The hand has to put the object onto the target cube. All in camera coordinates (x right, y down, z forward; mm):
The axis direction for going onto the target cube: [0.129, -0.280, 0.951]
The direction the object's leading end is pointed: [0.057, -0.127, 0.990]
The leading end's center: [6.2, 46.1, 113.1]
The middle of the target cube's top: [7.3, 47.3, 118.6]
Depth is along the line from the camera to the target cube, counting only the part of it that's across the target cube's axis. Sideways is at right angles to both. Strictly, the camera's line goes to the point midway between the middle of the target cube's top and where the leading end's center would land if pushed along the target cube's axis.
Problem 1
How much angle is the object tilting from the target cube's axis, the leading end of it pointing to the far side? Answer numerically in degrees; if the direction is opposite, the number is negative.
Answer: 9
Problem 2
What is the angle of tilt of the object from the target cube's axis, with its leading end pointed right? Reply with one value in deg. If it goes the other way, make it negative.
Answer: -3
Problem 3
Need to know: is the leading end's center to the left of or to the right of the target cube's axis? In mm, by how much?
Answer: left, 1 mm
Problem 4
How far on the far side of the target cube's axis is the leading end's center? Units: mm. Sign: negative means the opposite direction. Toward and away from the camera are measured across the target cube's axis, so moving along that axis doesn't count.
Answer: -3
